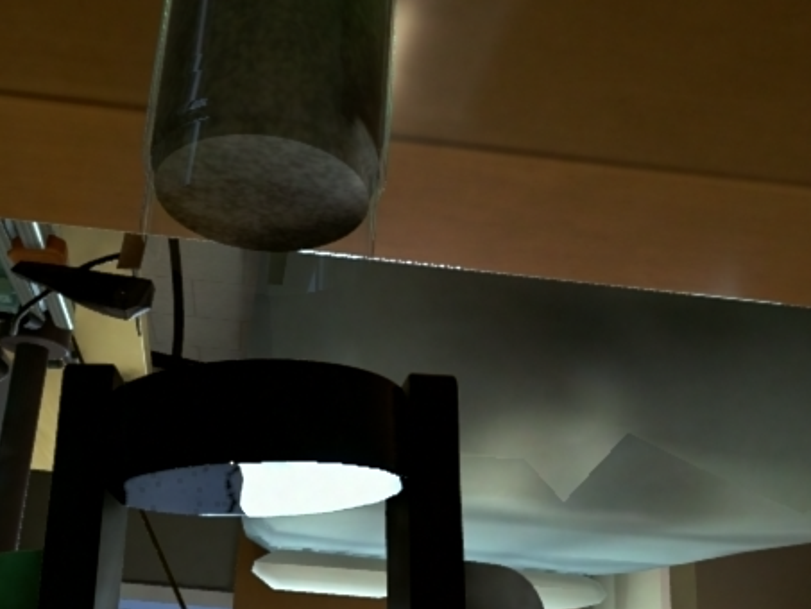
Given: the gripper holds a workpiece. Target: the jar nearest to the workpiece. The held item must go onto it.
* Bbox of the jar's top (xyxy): [153, 134, 369, 252]
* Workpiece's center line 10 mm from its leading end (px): (257, 473)
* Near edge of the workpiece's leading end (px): (262, 357)
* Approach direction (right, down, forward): [0.09, -0.96, 0.27]
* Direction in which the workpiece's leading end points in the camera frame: [-0.03, -0.96, 0.26]
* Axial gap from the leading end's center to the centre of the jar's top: 38.7 mm
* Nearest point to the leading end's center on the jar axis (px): (239, 418)
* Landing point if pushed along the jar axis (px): (277, 180)
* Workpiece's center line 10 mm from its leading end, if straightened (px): (249, 472)
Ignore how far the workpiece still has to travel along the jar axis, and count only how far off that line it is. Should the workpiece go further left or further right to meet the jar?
left
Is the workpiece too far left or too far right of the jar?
right
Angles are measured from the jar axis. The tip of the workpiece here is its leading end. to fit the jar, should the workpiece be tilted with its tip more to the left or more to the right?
right
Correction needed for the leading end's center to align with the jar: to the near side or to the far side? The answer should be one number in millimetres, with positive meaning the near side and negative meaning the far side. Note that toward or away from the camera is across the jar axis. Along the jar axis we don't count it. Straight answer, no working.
-6.7
